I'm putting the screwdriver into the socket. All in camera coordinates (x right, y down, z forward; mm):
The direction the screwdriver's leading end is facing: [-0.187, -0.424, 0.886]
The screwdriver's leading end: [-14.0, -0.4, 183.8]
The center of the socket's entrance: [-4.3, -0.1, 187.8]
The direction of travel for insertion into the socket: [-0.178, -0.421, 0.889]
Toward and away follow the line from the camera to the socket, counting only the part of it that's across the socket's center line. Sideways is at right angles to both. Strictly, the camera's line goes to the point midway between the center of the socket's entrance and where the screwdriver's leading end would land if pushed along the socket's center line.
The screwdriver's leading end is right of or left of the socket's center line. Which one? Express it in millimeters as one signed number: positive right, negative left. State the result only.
-9.3
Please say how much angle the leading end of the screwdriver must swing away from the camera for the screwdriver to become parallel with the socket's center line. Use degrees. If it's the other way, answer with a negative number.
0
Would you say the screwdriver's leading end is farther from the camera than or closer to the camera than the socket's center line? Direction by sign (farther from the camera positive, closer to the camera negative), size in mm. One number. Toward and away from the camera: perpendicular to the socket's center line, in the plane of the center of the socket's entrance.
-4.5
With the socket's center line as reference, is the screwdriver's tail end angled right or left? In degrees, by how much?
0°
